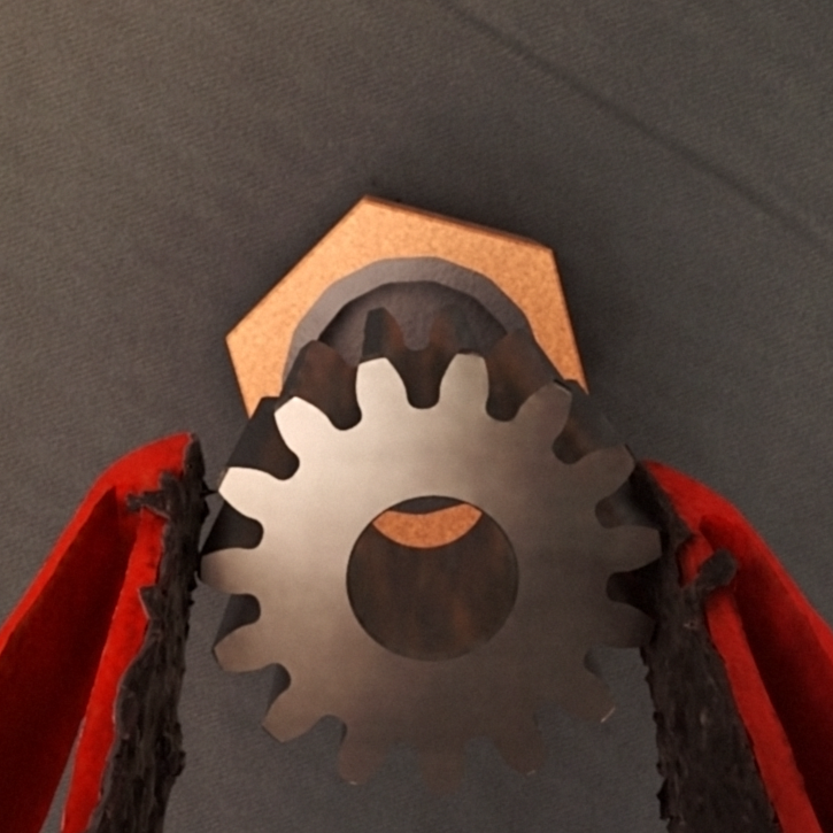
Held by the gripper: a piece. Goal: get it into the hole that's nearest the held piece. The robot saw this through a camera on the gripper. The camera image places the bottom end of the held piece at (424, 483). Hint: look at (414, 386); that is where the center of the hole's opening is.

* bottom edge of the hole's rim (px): (414, 491)
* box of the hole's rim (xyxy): [307, 281, 520, 491]
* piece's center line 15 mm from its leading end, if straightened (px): (429, 531)
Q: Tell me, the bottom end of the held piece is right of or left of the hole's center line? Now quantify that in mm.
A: 1.3 mm left
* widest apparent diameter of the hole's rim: 214 px
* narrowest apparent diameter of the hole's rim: 209 px
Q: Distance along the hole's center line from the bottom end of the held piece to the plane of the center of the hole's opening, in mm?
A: Unclear from nearly end-on: probably 75 to 96 mm. A side view would settle it.
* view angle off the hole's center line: 13 deg
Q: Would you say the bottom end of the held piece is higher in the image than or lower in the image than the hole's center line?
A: higher
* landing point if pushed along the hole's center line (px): (407, 340)
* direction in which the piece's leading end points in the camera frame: [-0.02, -0.11, 0.99]
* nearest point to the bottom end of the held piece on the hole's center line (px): (435, 564)
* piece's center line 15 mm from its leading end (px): (428, 533)
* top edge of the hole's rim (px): (414, 279)
